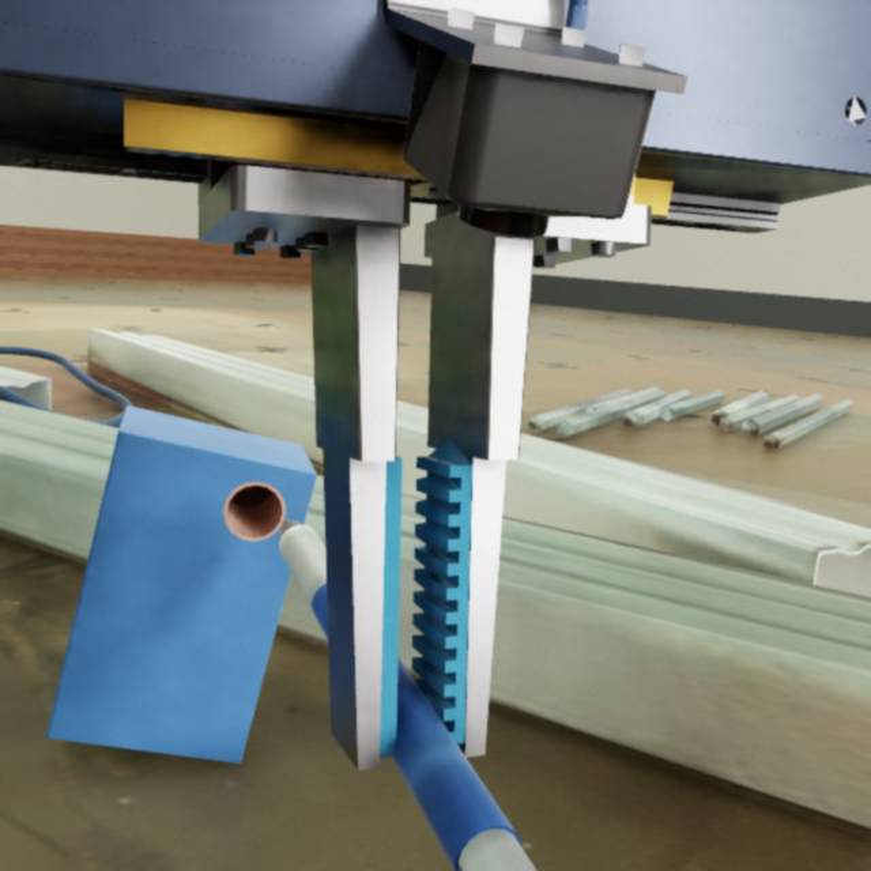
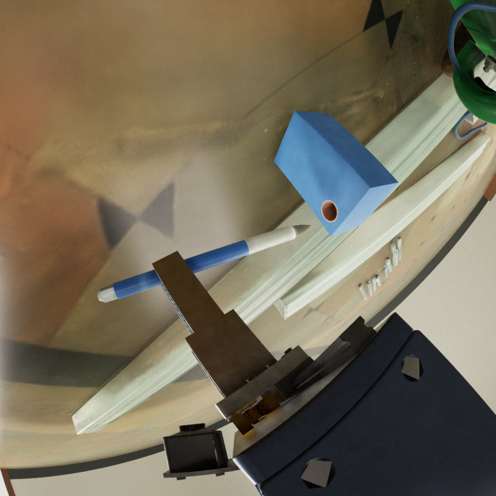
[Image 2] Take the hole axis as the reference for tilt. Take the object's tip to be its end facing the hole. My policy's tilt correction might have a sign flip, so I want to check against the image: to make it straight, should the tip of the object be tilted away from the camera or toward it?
The tip should be tilted away from the camera.

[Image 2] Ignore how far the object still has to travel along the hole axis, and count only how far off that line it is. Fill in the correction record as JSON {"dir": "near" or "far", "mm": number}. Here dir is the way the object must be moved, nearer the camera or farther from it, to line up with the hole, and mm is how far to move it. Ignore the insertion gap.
{"dir": "near", "mm": 3.2}

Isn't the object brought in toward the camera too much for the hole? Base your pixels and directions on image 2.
No

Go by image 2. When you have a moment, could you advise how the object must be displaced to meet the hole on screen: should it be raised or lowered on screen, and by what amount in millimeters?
Raised, 6.5 mm
